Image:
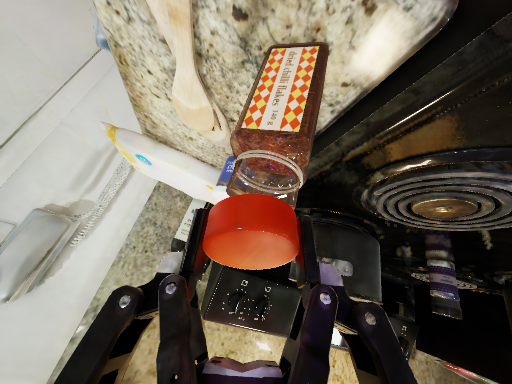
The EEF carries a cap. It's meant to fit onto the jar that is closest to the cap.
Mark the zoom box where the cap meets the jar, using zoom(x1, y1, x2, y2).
zoom(190, 120, 330, 260)
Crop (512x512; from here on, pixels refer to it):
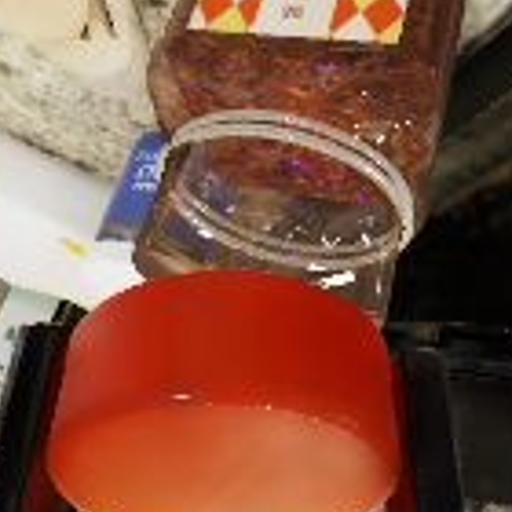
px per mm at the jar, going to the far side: 1.8
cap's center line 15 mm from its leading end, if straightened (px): [203, 452]
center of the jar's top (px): [254, 298]
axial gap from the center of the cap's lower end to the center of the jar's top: 16 mm
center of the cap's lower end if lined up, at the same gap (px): [231, 376]
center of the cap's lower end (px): [228, 369]
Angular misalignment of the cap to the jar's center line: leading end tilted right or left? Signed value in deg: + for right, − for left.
-12
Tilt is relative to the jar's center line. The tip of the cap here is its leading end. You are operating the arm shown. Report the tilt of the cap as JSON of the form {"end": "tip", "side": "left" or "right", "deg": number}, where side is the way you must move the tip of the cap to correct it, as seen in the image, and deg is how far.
{"end": "tip", "side": "right", "deg": 12}
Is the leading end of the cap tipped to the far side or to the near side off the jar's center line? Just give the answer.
far side
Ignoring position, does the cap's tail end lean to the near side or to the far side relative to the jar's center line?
near side
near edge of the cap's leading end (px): [243, 264]
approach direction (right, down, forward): [0.27, -0.88, 0.38]
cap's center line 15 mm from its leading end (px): [224, 447]
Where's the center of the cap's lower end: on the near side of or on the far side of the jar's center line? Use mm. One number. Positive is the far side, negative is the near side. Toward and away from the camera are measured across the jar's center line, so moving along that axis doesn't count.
-5
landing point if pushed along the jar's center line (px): [251, 289]
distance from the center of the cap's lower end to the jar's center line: 5 mm
